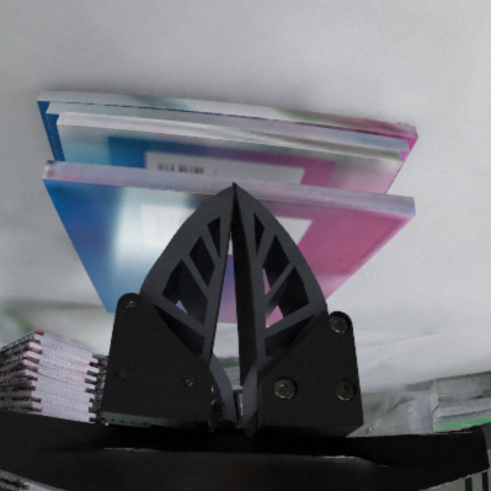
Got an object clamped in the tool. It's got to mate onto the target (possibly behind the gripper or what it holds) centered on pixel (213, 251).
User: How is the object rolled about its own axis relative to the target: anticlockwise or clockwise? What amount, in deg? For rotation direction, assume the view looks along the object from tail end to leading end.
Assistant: 1° clockwise
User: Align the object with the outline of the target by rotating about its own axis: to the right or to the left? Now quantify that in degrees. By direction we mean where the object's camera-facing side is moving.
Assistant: 1° left
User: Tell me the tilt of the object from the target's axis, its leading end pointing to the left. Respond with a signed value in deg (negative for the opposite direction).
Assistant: 1
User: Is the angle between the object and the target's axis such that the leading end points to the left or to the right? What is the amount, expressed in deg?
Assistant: 1° left
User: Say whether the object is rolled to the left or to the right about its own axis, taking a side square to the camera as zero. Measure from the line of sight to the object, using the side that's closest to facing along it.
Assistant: Right
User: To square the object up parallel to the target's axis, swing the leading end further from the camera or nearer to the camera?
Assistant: Further
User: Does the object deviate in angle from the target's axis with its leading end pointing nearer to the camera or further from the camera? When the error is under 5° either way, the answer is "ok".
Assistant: Nearer
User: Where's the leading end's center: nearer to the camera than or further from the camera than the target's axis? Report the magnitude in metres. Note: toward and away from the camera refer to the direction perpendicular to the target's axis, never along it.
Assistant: 0.0114 m nearer
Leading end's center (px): (213, 267)
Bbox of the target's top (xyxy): [55, 122, 403, 318]
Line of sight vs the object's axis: 70°
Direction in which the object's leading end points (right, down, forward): [0.03, -0.89, 0.45]
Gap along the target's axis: 0.0162 m
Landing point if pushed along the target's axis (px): (215, 242)
